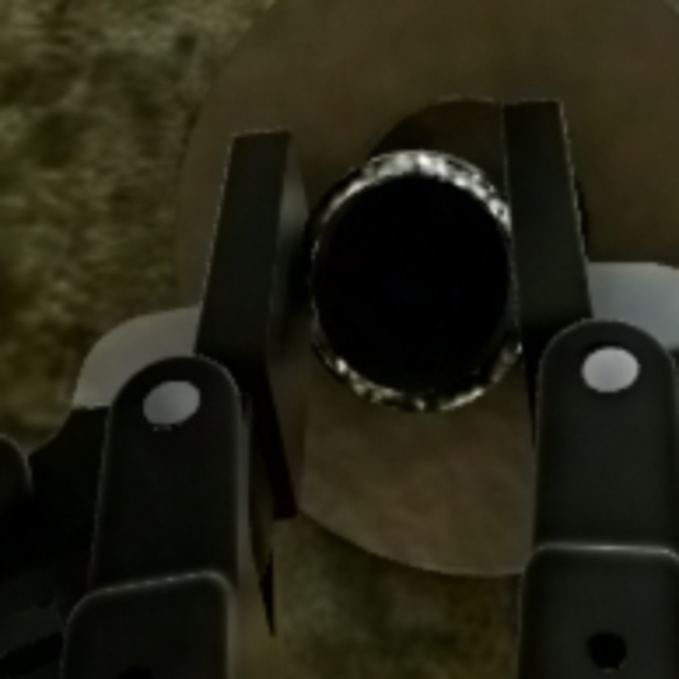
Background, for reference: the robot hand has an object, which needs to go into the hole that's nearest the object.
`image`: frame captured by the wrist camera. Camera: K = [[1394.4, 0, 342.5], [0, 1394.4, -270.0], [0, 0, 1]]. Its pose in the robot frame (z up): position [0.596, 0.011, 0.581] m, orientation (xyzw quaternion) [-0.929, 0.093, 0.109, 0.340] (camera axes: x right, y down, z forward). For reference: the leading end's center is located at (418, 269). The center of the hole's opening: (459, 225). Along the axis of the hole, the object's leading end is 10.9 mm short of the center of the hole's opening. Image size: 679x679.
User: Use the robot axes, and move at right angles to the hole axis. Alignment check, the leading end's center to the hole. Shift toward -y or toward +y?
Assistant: +y
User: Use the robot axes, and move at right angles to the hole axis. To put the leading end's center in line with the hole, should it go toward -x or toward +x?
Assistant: +x
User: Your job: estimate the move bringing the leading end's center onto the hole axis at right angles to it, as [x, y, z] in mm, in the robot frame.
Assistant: [4.1, 4.2, 1.6]
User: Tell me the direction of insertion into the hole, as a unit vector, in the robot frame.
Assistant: [0.04, 0.31, -0.95]
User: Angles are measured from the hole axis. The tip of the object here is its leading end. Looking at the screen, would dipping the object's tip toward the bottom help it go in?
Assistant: Yes
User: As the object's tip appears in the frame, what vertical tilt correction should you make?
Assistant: Tip tilted down
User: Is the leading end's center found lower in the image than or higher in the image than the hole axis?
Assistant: Lower
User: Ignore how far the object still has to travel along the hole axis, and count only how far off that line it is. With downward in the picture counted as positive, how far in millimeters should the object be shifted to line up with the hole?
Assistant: -5.2 mm
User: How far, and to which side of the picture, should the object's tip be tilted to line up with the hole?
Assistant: 8° to the right
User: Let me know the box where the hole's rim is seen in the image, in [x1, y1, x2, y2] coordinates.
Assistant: [337, 94, 588, 364]
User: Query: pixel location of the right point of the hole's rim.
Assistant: (588, 224)
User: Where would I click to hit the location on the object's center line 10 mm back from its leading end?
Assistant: (413, 279)
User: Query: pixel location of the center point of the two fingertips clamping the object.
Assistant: (407, 188)
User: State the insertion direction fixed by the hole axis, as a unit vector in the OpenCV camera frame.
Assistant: [0.26, 0.34, 0.91]
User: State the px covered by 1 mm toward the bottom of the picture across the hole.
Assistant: 8.1
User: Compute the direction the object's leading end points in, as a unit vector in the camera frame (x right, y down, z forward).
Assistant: [0.11, 0.25, 0.96]
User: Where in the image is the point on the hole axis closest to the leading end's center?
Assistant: (443, 224)
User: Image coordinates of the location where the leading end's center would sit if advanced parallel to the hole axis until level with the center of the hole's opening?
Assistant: (436, 268)
